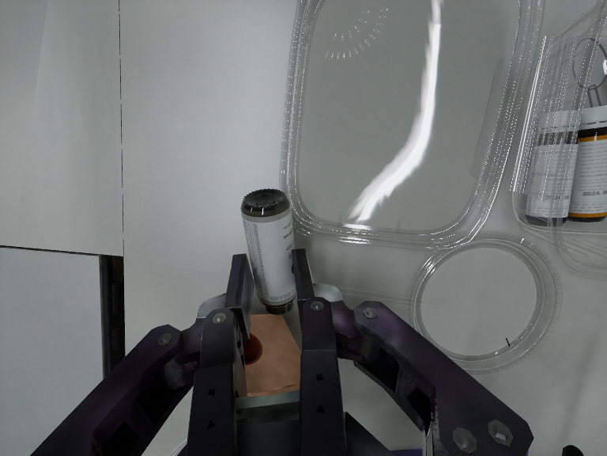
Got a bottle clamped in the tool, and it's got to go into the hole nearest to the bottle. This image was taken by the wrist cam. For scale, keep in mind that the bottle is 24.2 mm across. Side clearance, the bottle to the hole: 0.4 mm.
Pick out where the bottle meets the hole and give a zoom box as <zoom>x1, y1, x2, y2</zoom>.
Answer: <zoom>110, 160, 400, 450</zoom>
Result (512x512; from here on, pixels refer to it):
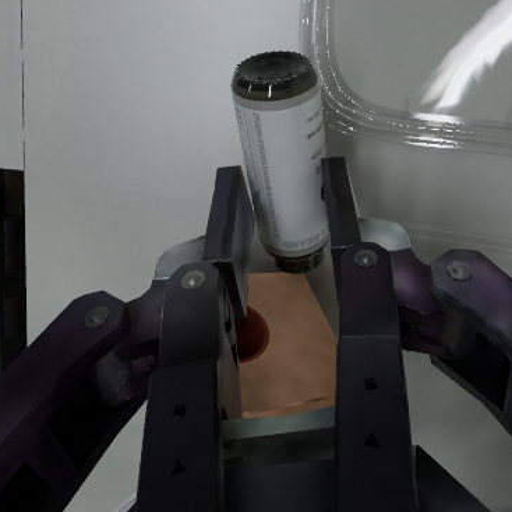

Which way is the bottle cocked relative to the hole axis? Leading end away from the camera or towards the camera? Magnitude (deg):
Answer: away, 12.4 degrees

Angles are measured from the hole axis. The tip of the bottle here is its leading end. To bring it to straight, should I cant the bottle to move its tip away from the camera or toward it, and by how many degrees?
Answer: Tip toward the camera, 12.4°

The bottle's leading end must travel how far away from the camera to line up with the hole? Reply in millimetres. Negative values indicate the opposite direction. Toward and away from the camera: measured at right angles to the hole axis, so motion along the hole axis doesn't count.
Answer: -4

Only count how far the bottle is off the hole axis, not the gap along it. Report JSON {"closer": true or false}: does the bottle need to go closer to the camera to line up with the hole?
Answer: {"closer": true}

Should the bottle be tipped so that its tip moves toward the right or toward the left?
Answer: Its tip should move toward the left.

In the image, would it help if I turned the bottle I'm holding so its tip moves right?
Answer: No

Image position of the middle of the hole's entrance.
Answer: (231, 329)

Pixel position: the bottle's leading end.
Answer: (299, 253)

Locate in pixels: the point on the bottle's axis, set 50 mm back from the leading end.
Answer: (281, 128)

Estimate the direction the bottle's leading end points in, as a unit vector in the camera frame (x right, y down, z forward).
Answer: [0.06, 0.85, 0.53]

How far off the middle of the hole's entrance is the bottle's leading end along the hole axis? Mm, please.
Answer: 38 mm

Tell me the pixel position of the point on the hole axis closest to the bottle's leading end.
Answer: (261, 247)

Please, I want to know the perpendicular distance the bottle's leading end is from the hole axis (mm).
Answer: 13 mm
